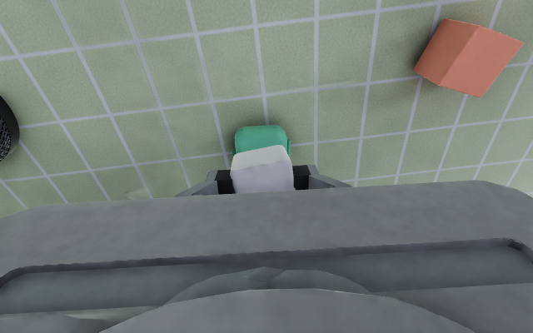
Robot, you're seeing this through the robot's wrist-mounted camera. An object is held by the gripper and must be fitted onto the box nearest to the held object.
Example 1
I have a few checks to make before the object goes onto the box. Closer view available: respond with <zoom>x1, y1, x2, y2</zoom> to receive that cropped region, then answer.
<zoom>150, 50, 350, 250</zoom>
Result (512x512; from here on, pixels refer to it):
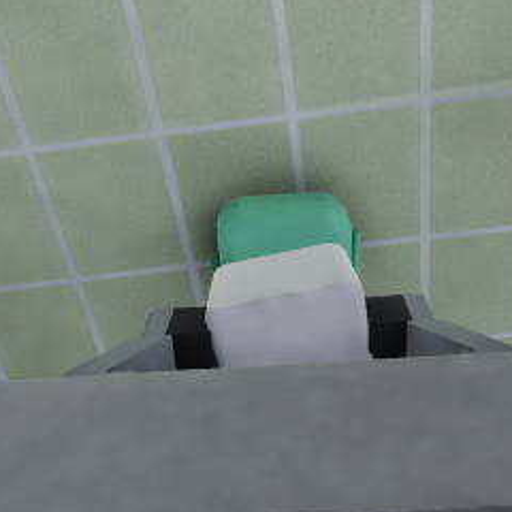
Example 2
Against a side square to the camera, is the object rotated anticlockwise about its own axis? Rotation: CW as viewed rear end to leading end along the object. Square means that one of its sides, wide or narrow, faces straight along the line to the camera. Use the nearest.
yes
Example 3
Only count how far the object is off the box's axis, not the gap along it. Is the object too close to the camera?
Yes.
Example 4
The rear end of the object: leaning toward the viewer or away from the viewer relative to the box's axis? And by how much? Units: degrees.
toward, 11.3°
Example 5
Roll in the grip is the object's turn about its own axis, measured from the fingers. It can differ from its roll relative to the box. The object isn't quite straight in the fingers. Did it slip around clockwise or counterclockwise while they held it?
It slipped around counterclockwise, 8.7 degrees.
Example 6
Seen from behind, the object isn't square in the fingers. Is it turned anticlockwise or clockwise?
anticlockwise
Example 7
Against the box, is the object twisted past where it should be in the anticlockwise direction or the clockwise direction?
anticlockwise
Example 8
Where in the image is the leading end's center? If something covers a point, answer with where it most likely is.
[289, 309]
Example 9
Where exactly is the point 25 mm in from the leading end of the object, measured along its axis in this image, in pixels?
[291, 359]
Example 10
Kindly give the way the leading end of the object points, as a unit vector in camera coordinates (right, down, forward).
[-0.03, -0.43, 0.90]
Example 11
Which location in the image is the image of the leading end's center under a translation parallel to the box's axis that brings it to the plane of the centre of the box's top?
[284, 242]
